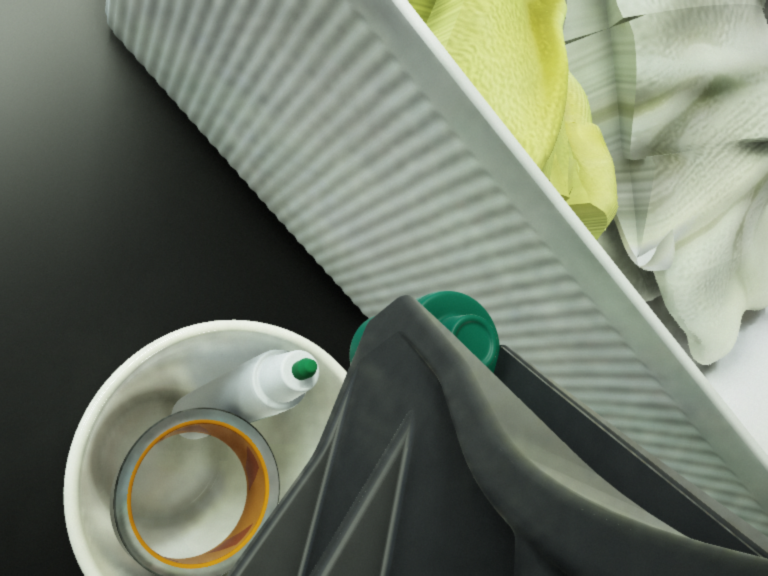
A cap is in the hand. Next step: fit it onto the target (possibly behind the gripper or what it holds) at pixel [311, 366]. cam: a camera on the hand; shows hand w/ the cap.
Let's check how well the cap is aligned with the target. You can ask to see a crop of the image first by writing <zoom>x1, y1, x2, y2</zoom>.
<zoom>280, 250, 480, 450</zoom>
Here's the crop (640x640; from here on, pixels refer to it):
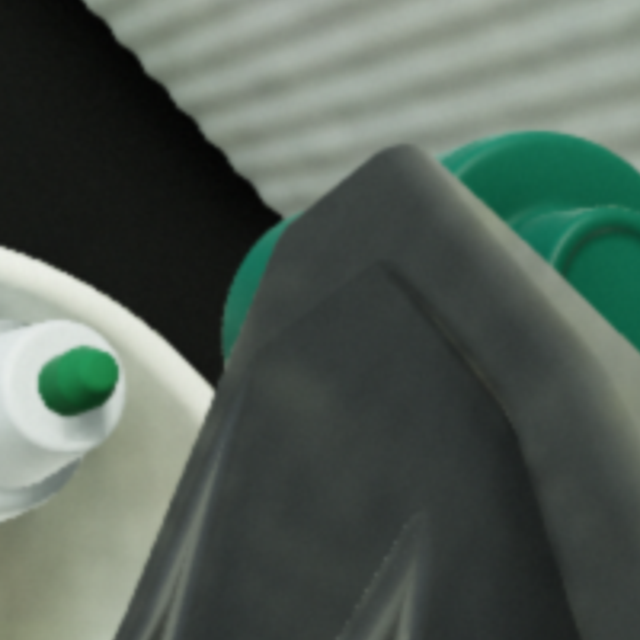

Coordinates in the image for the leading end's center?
(343, 341)

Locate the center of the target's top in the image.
(101, 372)

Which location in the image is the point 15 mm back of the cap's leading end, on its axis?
(467, 316)

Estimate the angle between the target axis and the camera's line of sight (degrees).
22

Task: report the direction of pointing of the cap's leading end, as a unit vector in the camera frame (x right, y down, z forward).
[-0.46, 0.18, 0.87]

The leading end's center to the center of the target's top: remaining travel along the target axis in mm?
43.4 mm

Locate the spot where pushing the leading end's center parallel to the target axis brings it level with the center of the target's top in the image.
(82, 385)

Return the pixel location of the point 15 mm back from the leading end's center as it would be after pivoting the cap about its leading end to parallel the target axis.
(469, 320)

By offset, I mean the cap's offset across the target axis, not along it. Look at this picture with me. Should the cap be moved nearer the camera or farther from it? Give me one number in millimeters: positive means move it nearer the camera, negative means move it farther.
-1.7 mm

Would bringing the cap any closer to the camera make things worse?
Yes

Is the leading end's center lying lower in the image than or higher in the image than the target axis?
lower

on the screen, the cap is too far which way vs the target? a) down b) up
a

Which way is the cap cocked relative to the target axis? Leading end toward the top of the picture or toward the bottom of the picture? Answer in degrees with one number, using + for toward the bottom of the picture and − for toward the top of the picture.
1

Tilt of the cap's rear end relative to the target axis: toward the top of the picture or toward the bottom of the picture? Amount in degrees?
1 degree up

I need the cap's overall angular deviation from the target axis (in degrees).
1
